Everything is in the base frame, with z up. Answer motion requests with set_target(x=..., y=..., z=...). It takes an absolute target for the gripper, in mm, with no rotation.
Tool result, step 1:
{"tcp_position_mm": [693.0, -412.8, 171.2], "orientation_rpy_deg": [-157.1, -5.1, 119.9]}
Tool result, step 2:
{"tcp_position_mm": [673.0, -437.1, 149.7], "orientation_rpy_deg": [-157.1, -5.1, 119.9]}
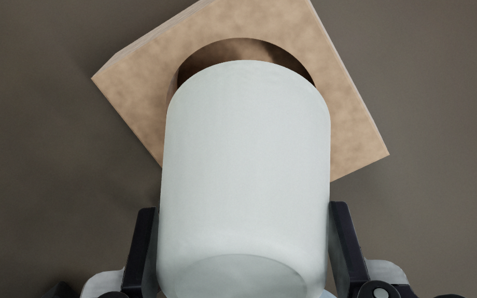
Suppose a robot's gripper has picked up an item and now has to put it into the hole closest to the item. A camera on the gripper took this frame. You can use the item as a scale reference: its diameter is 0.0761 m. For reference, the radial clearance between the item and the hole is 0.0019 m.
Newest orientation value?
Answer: [-157.1, -5.1, 119.9]
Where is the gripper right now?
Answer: [673.0, -437.1, 149.7]
